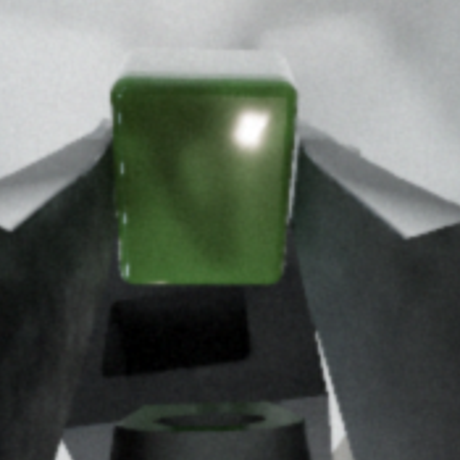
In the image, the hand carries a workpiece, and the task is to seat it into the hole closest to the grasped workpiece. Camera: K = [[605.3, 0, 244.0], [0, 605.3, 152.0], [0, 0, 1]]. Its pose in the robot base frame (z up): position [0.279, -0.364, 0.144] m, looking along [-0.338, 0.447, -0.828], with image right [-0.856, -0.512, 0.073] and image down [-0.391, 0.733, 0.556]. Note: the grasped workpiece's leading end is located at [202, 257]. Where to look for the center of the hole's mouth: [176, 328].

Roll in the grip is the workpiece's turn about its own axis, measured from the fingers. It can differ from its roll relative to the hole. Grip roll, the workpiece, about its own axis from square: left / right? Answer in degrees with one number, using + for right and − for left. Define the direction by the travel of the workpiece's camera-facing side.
-1

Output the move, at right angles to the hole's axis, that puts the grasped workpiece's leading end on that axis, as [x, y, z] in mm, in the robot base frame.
[7.6, 5.8, -0.1]
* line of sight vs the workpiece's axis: 54°

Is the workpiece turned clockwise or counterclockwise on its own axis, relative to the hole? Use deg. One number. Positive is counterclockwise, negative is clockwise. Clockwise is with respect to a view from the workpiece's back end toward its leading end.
-1
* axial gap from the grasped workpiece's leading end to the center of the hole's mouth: 21.6 mm
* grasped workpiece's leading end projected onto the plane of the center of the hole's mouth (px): [216, 323]

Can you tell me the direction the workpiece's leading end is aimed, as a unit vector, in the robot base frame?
[-0.46, 0.88, 0.14]

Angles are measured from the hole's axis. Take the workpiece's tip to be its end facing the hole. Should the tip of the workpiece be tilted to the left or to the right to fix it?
The tip should be tilted to the right.

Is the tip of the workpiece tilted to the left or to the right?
The tip is tilted to the left.

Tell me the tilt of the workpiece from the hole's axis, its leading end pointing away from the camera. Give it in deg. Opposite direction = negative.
-6
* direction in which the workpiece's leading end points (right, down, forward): [-0.04, 0.90, 0.43]
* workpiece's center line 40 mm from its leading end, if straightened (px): [169, 98]

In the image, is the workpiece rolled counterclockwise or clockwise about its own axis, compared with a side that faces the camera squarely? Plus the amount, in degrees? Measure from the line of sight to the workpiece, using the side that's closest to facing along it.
0°
